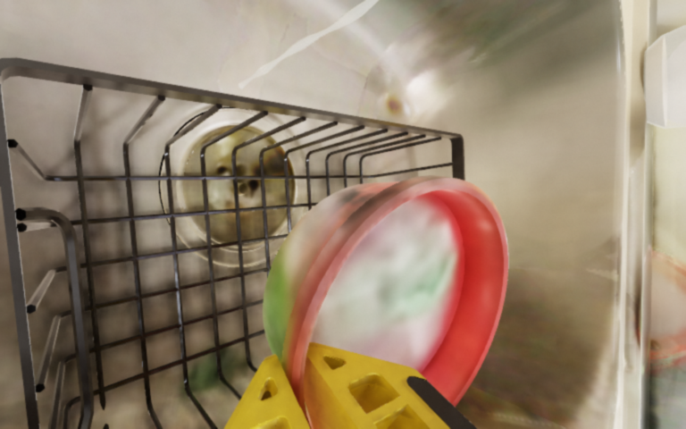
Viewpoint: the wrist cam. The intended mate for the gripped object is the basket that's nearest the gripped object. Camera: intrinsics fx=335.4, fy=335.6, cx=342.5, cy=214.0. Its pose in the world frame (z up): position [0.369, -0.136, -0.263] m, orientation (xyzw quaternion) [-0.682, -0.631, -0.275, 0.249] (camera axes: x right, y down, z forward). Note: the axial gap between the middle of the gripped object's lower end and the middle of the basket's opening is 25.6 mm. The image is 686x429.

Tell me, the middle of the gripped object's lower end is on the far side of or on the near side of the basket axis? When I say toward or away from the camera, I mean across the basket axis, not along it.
Near side

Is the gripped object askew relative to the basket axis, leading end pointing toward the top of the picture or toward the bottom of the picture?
Up

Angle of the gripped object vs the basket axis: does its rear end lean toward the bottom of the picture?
Yes

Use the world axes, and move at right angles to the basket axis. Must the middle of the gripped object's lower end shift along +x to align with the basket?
No

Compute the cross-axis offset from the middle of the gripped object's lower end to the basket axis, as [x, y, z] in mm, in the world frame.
[-3.3, 11.6, 0.0]

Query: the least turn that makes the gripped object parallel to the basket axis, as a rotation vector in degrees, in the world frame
[-8, -12, 0]

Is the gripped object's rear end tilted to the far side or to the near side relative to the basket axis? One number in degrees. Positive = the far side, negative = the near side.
-4.0

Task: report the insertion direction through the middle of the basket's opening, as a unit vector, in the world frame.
[0.00, 0.00, -1.00]

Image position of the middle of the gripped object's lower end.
[360, 284]

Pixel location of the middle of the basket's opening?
[341, 267]

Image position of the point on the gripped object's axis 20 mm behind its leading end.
[389, 302]

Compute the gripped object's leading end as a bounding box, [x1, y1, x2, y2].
[262, 183, 431, 381]

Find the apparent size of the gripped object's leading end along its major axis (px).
213

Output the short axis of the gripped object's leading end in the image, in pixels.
150

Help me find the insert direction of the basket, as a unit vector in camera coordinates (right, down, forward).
[-0.69, -0.01, 0.73]

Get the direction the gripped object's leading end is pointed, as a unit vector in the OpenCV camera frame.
[-0.57, -0.22, 0.79]

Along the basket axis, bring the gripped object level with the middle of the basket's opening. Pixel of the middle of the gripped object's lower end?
[326, 277]

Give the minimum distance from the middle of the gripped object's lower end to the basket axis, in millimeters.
12.0
